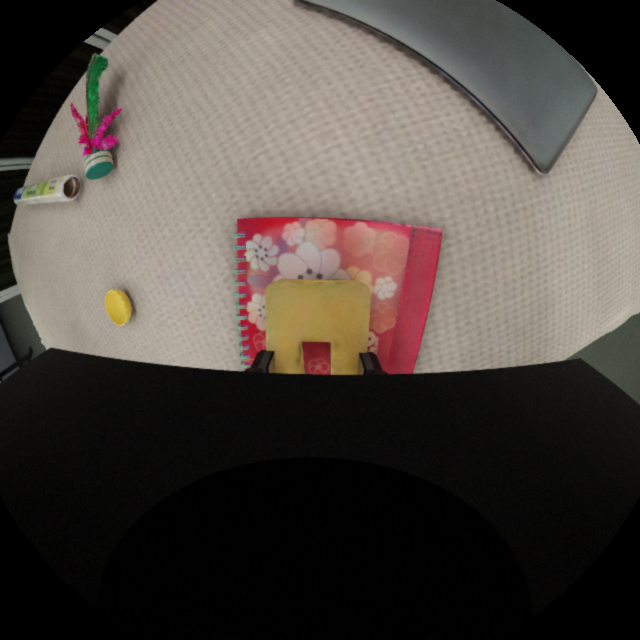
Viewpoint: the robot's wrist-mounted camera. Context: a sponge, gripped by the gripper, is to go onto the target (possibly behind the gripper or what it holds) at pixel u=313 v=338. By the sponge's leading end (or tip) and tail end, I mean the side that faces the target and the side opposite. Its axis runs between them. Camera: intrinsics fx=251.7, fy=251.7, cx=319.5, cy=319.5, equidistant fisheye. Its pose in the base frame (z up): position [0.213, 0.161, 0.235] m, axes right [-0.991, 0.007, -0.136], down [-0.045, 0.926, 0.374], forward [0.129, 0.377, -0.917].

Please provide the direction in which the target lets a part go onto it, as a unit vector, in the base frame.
[0.00, 0.00, -1.00]

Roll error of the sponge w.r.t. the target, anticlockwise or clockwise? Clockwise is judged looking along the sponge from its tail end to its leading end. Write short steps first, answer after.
Across its leading end, its midline runs from (273, 348) to (361, 350)
Matched to the target, that would run from (273, 346) to (360, 352)
So it's rolled about 3° anticlockwise
Answer: Anticlockwise

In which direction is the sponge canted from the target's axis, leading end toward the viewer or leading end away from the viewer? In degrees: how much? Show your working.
Leading end at (317, 349)
20 mm back along its center line: (317, 358)
If it were straight, that would be at (313, 362)
The difference has a component of 4.7 px toward the viewer
At about 1.15 px/mm, that's 4.7 / 1.15 = 4.1 mm
Its tail end leans asin(4.1 / 20) = 12° that way, so its leading end points away from the viewer
Answer: 12° away

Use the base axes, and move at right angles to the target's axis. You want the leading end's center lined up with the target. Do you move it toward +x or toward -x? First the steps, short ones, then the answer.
Move to the right ≈ -5.9 mm, along [-0.96, 0.29, 0.00]
Move away from the viewer ≈ 5.1 mm, along [0.29, 0.96, 0.00]
x: -5.9 × -0.96 + 5.1 × 0.29 = 7.1 mm
Answer: +x

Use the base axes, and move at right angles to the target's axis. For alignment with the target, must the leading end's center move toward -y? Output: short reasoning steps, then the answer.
Move to the right ≈ -5.9 mm, along [-0.96, 0.29, 0.00]
Move away from the viewer ≈ 5.1 mm, along [0.29, 0.96, 0.00]
y: -5.9 × 0.29 + 5.1 × 0.96 = 3.2 mm
Answer: No

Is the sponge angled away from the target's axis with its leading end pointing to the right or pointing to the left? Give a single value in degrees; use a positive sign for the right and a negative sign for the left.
-5

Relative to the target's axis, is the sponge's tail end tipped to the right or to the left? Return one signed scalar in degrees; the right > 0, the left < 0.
5

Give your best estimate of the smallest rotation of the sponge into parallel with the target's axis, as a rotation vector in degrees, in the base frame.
[-10, 8, 0]

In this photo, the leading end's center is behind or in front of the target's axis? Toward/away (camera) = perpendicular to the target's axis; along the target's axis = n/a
In front

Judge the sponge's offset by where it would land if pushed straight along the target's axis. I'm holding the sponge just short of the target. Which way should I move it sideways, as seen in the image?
Left.

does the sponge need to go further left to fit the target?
yes
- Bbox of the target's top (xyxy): [236, 216, 411, 427]
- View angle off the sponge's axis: 19°
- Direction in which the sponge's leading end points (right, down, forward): [0.00, -0.21, 0.98]
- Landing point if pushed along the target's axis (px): (321, 335)
